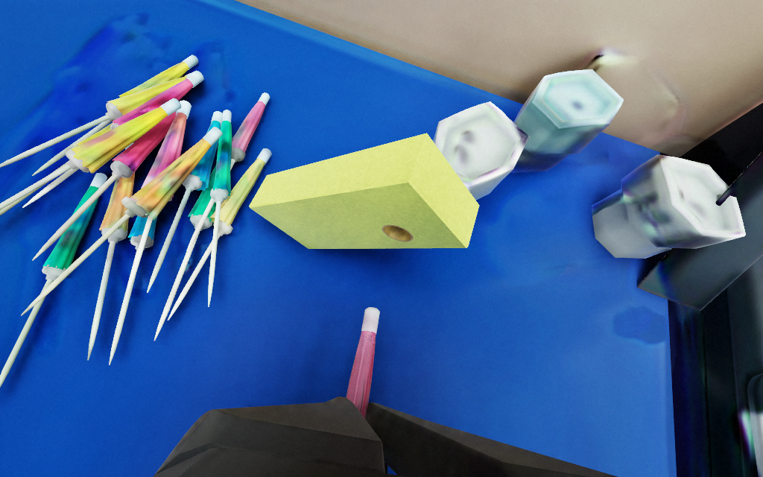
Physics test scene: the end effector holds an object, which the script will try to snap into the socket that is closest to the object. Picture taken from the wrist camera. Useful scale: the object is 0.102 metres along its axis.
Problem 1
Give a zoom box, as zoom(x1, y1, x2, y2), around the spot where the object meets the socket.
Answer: zoom(240, 180, 480, 420)
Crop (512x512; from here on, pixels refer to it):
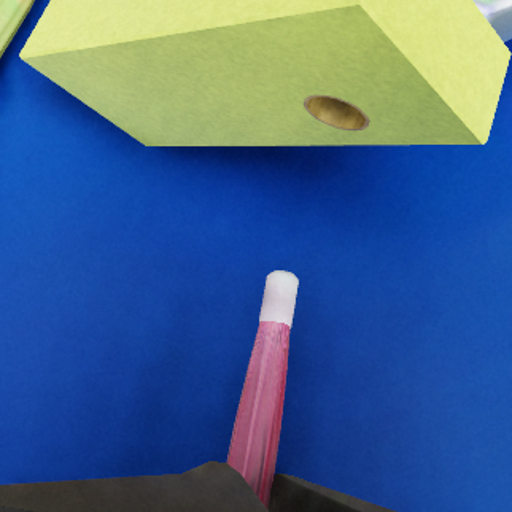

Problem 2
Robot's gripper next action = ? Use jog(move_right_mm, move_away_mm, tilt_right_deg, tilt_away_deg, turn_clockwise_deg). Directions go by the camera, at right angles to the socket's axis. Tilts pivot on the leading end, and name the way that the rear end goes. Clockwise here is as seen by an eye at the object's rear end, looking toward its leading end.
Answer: jog(-1.0, 0.2, -10, 4, 0)

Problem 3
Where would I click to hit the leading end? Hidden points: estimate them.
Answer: [284, 272]

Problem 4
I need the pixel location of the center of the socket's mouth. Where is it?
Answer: [336, 113]

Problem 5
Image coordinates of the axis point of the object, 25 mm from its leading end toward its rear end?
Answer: [254, 442]

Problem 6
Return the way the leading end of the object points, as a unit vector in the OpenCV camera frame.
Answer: [0.16, -0.87, 0.46]

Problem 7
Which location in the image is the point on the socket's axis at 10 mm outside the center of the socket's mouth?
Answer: [317, 164]

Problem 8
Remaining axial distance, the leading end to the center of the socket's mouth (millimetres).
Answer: 29 mm

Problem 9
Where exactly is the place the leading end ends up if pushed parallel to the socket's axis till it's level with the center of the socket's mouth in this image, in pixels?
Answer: [341, 114]

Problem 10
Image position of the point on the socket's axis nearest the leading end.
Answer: [278, 271]

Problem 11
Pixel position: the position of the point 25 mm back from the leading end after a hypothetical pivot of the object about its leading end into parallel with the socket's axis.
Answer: [225, 434]
